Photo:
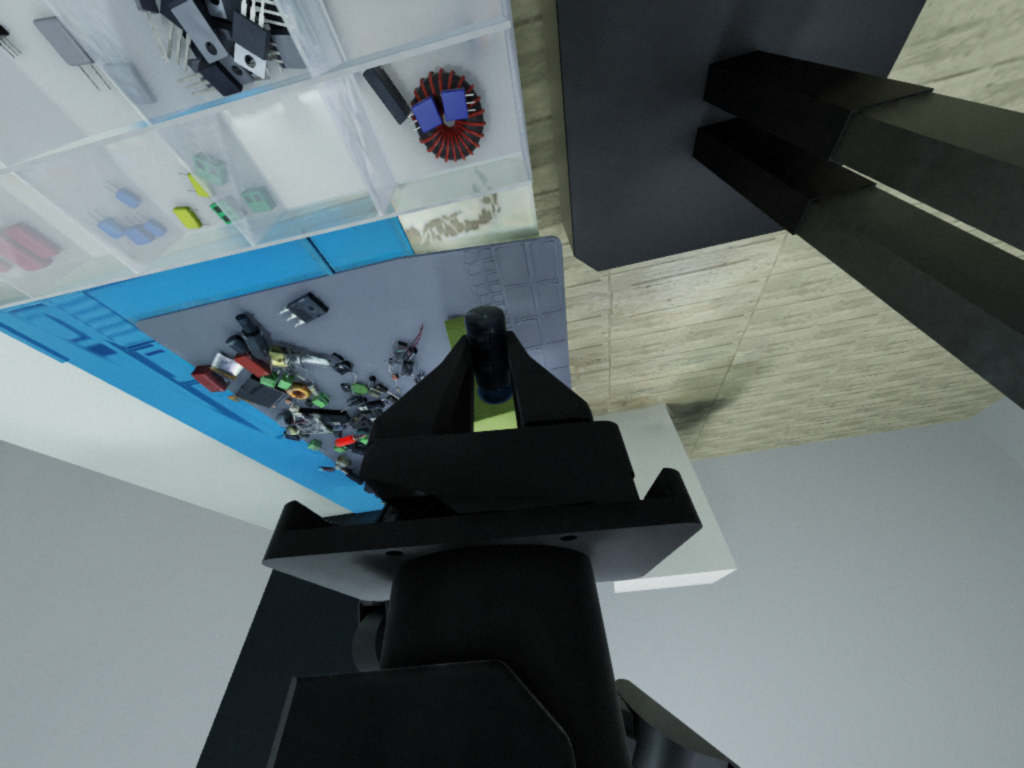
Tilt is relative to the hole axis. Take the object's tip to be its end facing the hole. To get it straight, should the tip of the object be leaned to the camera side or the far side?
Lean it 11° to the far side.

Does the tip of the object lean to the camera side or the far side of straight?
It leans to the camera side, by 11°.

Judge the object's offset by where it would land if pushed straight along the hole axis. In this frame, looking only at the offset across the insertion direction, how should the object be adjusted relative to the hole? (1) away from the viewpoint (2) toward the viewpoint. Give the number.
1
